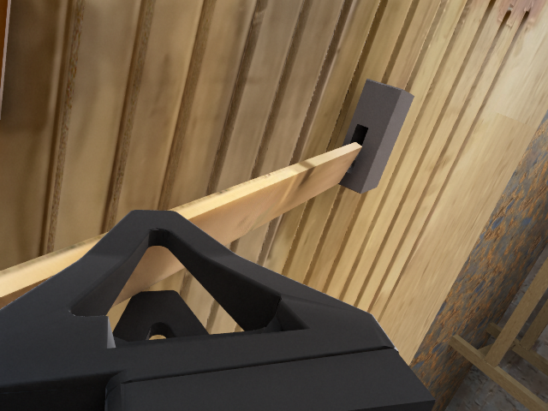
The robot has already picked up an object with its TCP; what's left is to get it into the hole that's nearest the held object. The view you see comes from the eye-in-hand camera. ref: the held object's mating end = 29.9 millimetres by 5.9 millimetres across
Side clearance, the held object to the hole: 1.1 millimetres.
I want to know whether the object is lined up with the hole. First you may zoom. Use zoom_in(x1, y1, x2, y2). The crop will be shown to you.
zoom_in(260, 90, 400, 230)
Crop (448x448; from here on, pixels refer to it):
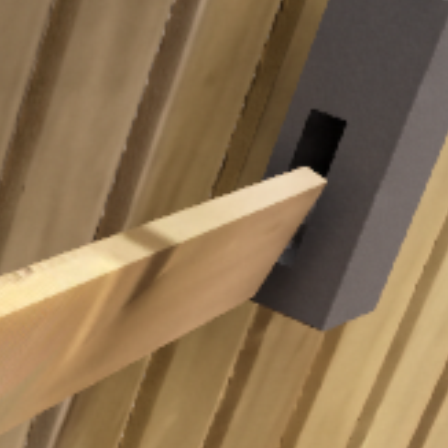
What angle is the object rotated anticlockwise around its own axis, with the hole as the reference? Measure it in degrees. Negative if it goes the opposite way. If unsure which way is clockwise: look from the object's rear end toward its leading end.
-14
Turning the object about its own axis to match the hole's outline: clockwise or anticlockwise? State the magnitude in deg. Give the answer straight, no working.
14° anticlockwise
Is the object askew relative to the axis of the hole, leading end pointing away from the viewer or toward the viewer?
Toward
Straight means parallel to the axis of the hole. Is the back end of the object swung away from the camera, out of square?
Yes
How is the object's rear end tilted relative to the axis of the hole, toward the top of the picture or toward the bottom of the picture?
Down
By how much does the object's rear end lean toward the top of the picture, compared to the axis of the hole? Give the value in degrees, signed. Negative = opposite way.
-7
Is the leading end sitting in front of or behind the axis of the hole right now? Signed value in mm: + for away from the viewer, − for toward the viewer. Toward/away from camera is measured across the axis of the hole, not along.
4.3
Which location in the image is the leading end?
(279, 233)
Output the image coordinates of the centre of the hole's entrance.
(301, 189)
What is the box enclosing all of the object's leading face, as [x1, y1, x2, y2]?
[233, 165, 328, 297]
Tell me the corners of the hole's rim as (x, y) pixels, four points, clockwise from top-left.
(311, 108), (347, 121), (291, 267), (256, 253)
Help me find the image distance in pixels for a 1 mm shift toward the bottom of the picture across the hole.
4.8
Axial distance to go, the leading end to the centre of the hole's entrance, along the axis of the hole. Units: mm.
3.9 mm
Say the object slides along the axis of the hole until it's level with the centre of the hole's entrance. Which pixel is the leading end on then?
(285, 232)
